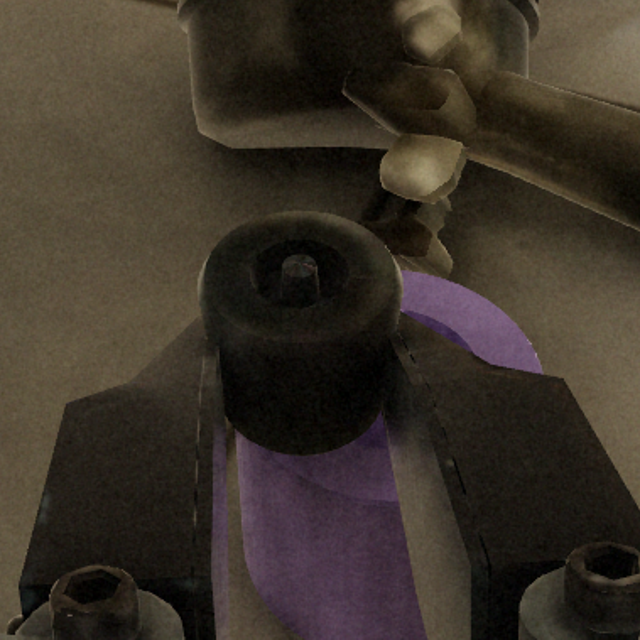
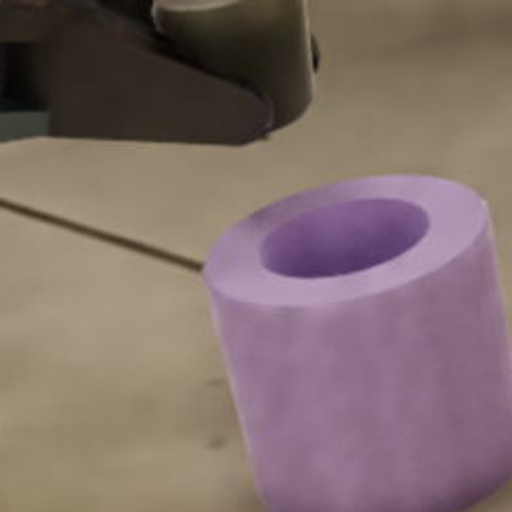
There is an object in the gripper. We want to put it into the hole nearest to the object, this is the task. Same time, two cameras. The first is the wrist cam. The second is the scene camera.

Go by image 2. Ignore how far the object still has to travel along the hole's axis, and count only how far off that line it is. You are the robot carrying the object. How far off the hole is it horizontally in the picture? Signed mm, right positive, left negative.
-8.2 mm
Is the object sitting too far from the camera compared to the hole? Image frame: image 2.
Yes
